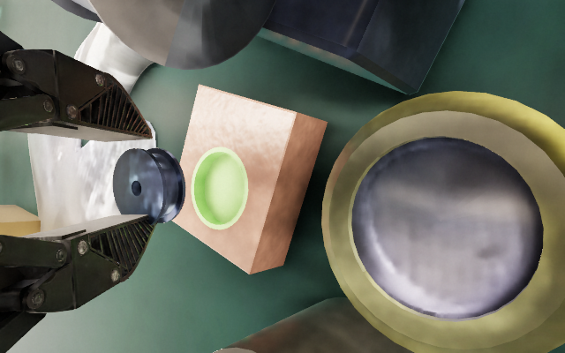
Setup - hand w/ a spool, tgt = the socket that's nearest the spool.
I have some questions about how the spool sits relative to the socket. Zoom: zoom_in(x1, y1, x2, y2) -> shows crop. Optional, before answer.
zoom_in(90, 90, 280, 280)
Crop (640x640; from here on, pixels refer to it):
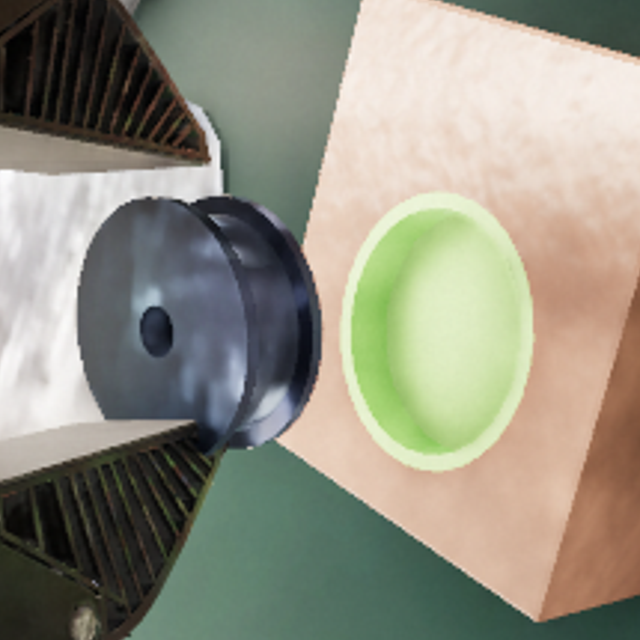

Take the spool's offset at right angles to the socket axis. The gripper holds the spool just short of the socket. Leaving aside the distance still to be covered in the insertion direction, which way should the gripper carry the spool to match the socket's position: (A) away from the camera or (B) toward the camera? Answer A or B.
B

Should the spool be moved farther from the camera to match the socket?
No

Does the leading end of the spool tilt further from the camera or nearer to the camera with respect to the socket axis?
further

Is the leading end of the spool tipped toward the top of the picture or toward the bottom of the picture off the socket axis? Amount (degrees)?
7° up

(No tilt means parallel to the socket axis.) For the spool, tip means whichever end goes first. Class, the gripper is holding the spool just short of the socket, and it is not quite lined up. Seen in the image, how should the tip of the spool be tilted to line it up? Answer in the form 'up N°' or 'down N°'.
down 7°

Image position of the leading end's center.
(233, 321)

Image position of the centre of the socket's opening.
(430, 330)

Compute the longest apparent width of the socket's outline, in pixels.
246

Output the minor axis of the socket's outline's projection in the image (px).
169

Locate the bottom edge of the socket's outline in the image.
(427, 455)

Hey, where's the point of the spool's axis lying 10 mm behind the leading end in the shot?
(180, 328)

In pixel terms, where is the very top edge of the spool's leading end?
(224, 195)

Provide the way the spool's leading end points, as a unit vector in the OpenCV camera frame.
[0.53, -0.08, 0.85]

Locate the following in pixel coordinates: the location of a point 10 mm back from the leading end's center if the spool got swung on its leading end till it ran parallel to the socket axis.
(176, 320)

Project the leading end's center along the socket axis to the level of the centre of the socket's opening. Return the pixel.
(384, 324)
